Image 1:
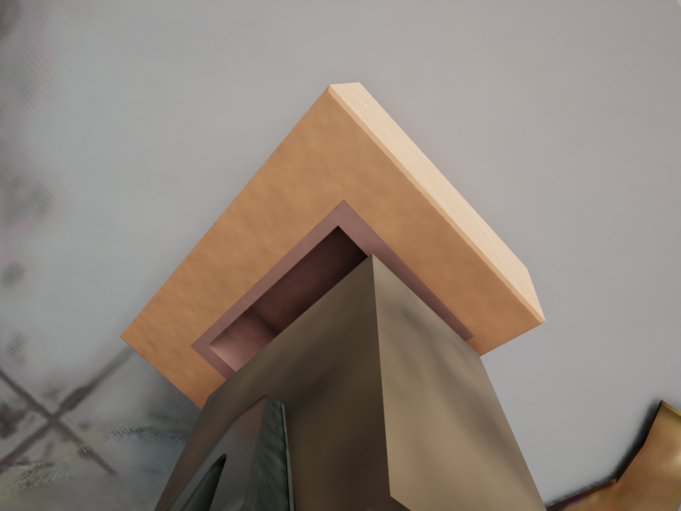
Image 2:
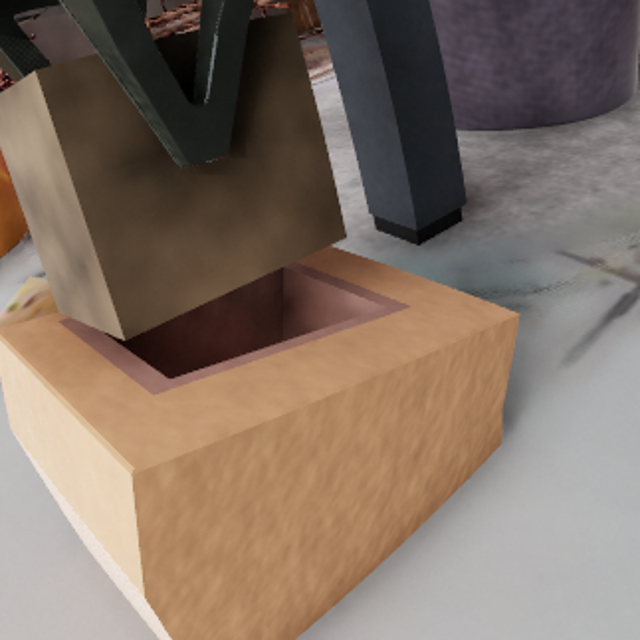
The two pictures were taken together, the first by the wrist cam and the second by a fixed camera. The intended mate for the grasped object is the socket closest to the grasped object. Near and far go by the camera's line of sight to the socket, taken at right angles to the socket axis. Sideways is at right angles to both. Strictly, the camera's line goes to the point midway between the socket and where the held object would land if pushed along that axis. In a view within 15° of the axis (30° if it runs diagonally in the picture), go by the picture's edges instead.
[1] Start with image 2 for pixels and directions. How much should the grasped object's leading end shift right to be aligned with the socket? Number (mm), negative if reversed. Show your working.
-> Leading end at [200, 274], socket at [238, 311]
Gap along the axis ≈ 10.5 mm
Pushed straight in, it lands at [202, 305]
Its miss has a component of 35.8 px left
Scale that way ≈ 3.2 px/mm
Offset = 35.8 / 3.2 = 11.2 mm
=> 11.2
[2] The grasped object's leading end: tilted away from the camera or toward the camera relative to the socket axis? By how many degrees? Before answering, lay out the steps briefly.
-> If it were straight, the grasped object would be seen about 71° from end-on
It's seen about 74° from end-on
Its rear end leans 74 - 71 = 3° away from the camera, so its leading end points toward the camera
=> Toward, 3°
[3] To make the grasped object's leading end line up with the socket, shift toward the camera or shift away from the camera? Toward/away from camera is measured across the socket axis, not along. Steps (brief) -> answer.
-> Image 2: leading end at [200, 274], socket at [238, 311]
Image 1: leading end at [337, 376], socket at [313, 341]
Let g be the gap along the axis, d the offset away from image 2's camera, and s the offset to the right in image 2
s ≈ -11.2 mm
In image 2 it looks 12.0 mm out along the axis: 0.93 g + 0.37 d + 0.01 s = 12.0
In image 1 it looks 12.7 mm across the axis (right is positive): 0.58 d - 0.81 s = 12.7
Solving: g = 10.5 mm, d = 6.3 mm
=> Toward
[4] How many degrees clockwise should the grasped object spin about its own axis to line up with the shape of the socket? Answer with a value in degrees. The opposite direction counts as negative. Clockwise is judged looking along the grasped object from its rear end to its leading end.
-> -1
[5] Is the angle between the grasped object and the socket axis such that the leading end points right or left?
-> Right
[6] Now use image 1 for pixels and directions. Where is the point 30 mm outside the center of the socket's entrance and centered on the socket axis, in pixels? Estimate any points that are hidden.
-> [279, 403]
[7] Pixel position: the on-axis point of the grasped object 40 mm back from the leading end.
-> [328, 491]
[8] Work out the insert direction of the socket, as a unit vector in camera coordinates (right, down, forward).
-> [0.27, -0.41, 0.87]
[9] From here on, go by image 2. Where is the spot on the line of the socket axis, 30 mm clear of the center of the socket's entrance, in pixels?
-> [236, 217]
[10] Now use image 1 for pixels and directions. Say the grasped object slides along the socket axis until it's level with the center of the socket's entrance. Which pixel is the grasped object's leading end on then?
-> [345, 356]
